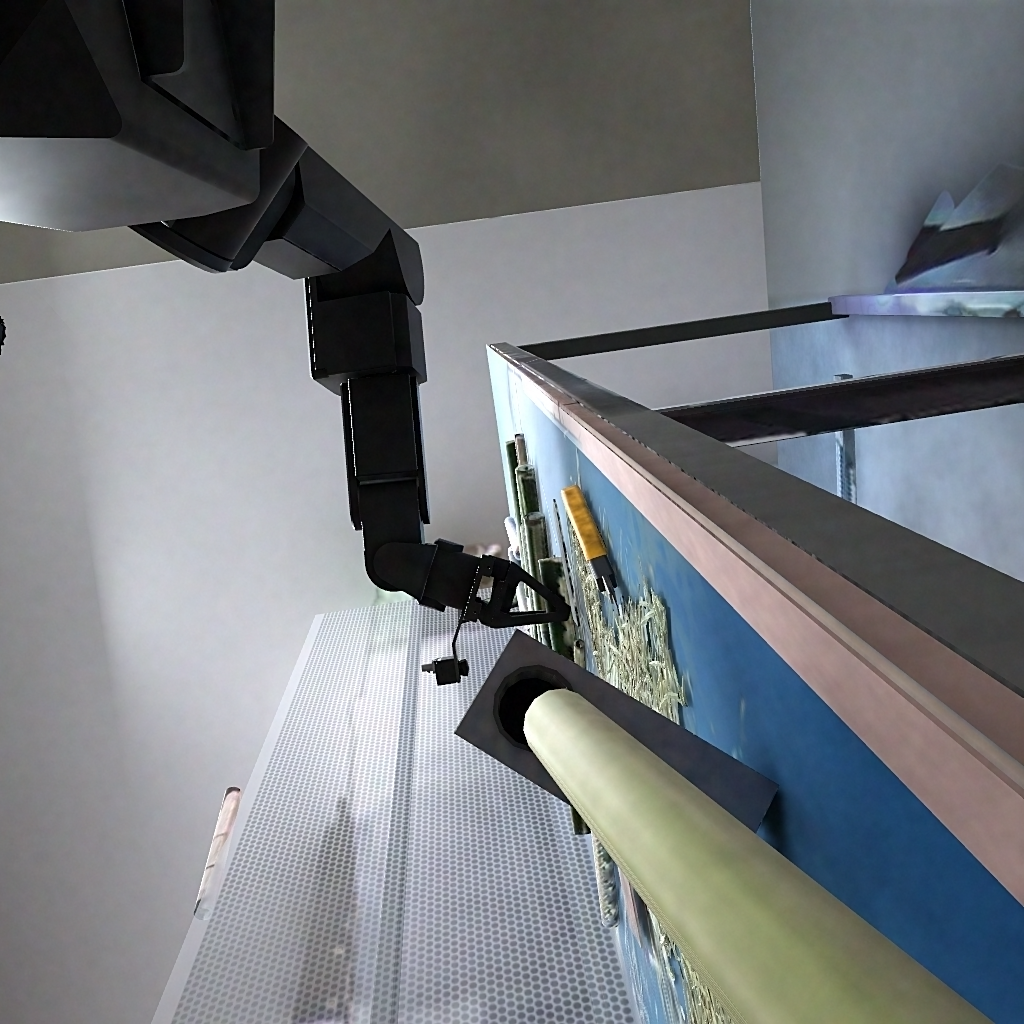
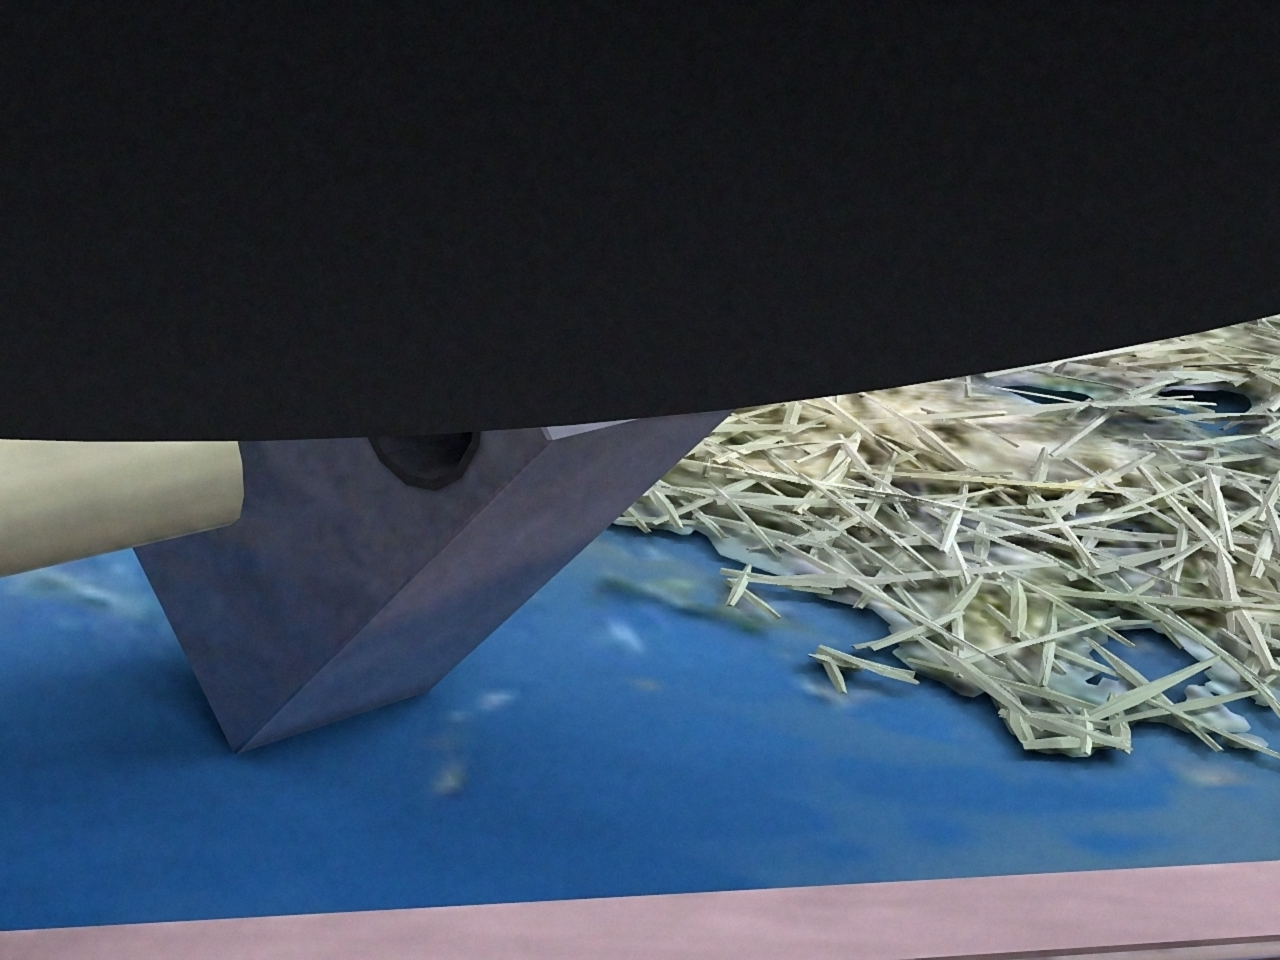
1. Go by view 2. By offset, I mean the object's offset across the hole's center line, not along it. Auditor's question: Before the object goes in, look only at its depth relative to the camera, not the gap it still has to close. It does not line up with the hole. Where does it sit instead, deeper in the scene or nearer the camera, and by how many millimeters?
Deeper in the scene, 8.5 mm

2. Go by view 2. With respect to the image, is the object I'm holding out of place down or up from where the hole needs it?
down

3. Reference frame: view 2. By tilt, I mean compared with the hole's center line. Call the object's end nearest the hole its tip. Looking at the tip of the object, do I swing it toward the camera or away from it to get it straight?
Away

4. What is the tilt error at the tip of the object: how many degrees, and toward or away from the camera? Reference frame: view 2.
17° toward the camera

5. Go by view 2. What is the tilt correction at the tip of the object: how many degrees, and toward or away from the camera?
17° away from the camera
